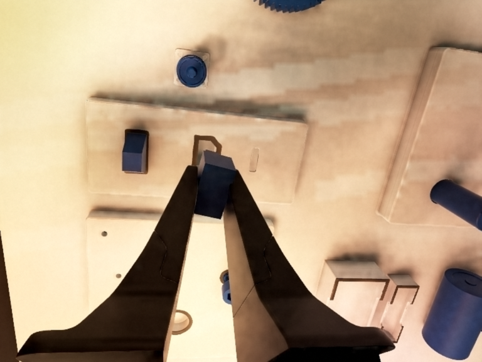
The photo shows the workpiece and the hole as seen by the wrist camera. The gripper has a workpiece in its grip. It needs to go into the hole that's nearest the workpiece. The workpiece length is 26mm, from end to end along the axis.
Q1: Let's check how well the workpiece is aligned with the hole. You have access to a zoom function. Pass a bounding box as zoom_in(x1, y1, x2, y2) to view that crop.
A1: zoom_in(120, 100, 260, 240)
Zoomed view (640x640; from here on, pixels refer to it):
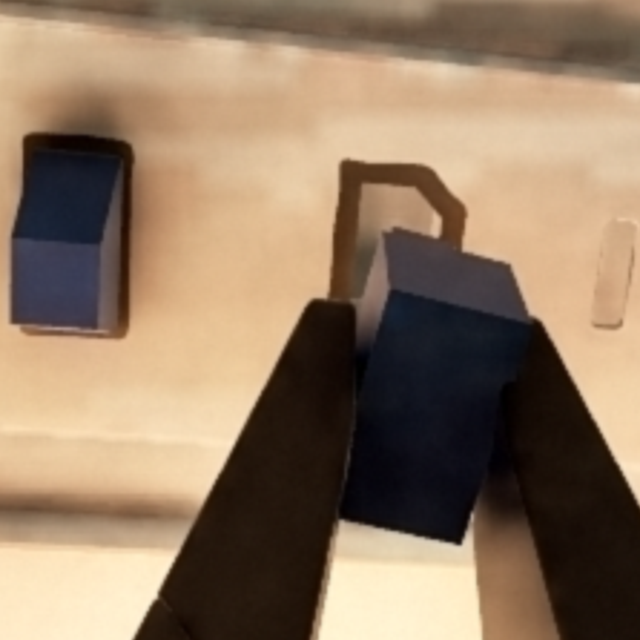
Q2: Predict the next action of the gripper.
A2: Shift the workpiece 6 mm away from the camera. Then slide it straight in.
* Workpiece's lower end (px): (409, 313)
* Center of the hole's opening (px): (396, 260)
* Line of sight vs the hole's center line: 18 deg
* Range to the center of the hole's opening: 18.3 cm
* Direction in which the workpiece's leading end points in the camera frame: [-0.14, -0.37, 0.92]
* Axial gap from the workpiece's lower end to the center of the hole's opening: 34 mm
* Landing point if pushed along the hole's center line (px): (392, 216)
